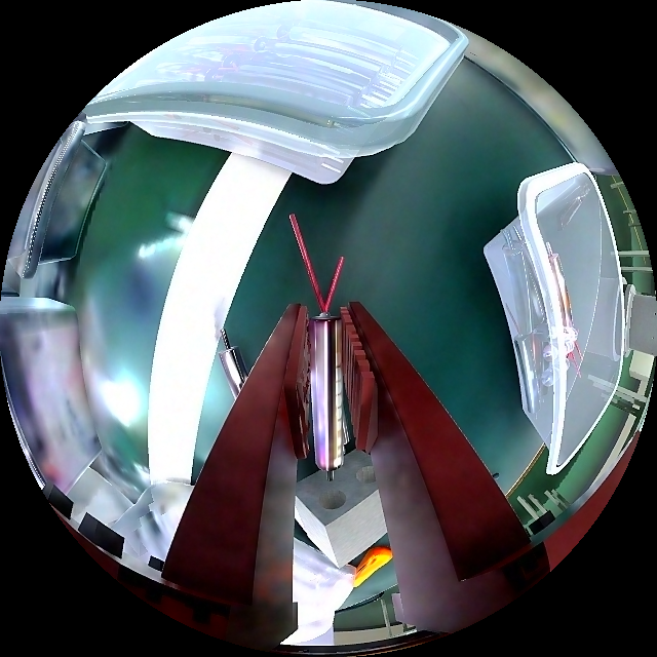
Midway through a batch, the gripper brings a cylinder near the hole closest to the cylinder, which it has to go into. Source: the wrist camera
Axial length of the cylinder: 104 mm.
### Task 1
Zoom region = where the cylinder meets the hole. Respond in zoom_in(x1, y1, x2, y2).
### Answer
zoom_in(250, 390, 400, 540)
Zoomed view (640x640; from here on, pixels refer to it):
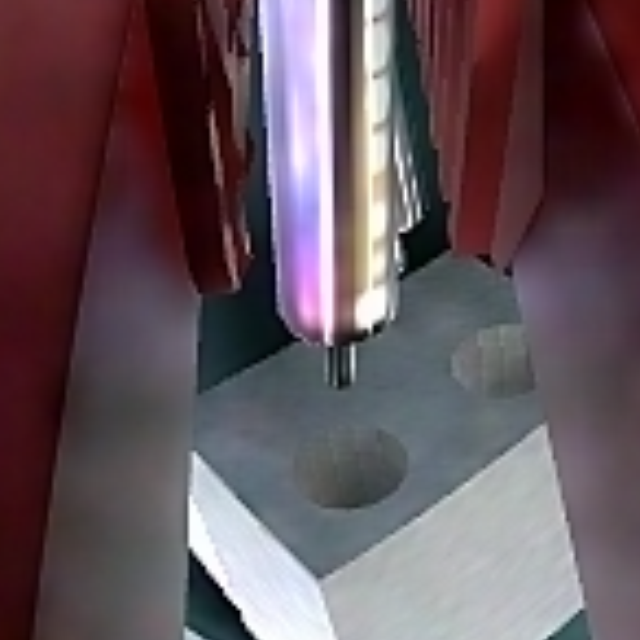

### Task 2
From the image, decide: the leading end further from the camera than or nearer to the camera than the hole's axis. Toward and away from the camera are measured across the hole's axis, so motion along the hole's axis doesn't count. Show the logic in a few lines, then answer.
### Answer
Leading end at (339, 381), hole at (350, 466)
Gap along the axis ≈ 12.1 mm
Pushed straight in, it lands at (354, 449)
Its miss has a component of 15.5 px further from the camera
Scale that way ≈ 6.57 px/mm
Offset = 15.5 / 6.57 = 2.4 mm
So: further

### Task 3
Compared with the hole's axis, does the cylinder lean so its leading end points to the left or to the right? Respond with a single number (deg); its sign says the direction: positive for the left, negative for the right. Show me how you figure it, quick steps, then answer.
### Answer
Leading end at (339, 381)
30 mm back along its center line: (330, 149)
If it were straight, that would be at (295, 155)
The difference has a component of 35.9 px to the right
At about 11.37 px/mm, that's 35.9 / 11.37 = 3.2 mm
Its back end leans asin(3.2 / 30) = 6° that way, so its leading end points to the left
So: 6
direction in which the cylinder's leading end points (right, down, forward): [0.03, 0.99, 0.14]
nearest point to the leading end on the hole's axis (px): (335, 398)
